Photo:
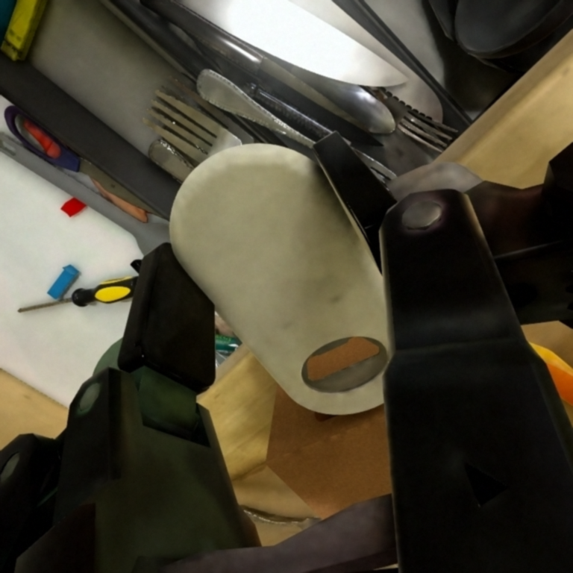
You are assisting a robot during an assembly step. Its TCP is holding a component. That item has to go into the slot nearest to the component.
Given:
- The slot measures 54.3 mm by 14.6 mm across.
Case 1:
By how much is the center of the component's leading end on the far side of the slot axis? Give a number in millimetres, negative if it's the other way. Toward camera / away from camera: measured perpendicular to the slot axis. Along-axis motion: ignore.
-11.9
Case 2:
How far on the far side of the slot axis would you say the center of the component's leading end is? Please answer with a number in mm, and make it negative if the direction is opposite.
-11.9
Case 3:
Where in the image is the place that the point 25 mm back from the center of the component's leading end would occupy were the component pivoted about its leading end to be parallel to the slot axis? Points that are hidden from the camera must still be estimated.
(338, 359)
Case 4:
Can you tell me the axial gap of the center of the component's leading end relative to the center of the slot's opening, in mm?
4.1
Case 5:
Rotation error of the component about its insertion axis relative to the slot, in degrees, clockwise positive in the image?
-4
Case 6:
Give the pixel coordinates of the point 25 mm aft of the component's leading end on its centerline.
(344, 362)
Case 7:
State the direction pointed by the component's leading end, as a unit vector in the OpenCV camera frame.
[0.51, 0.74, 0.44]
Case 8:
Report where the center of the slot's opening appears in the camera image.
(367, 389)
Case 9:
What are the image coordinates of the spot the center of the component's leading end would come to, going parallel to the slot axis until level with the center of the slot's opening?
(376, 409)
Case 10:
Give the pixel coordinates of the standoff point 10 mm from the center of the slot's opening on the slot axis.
(356, 373)
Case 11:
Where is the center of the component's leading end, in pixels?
(371, 402)
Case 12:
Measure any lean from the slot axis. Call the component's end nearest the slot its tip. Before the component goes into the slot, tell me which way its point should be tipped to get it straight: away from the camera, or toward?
Toward
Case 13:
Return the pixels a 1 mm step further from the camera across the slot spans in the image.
1.6
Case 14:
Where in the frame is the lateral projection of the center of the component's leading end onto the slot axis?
(362, 383)
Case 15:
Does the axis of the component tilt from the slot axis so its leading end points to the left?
yes
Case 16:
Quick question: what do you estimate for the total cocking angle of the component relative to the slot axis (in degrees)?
8
